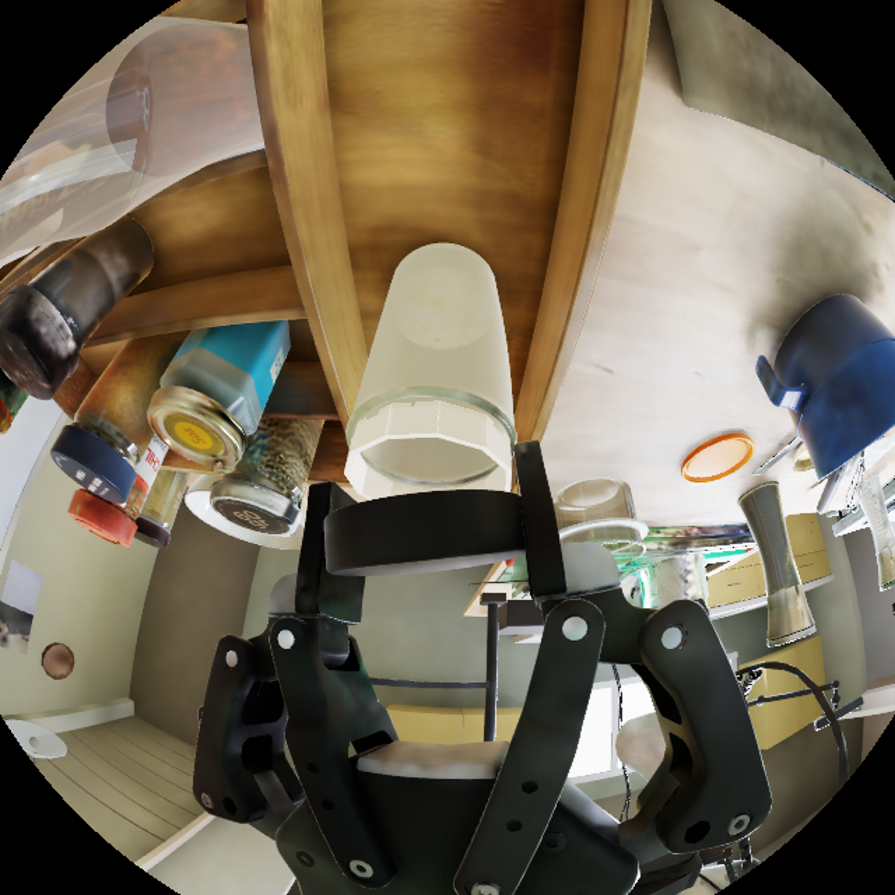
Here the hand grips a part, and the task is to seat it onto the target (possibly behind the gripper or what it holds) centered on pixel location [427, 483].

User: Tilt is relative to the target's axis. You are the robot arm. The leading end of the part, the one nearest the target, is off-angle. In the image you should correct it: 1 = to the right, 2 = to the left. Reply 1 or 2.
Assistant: 1
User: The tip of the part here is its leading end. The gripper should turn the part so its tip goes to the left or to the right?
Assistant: So the tip goes to the right.
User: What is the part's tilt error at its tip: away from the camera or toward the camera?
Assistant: The tip is off by 11° toward the camera.
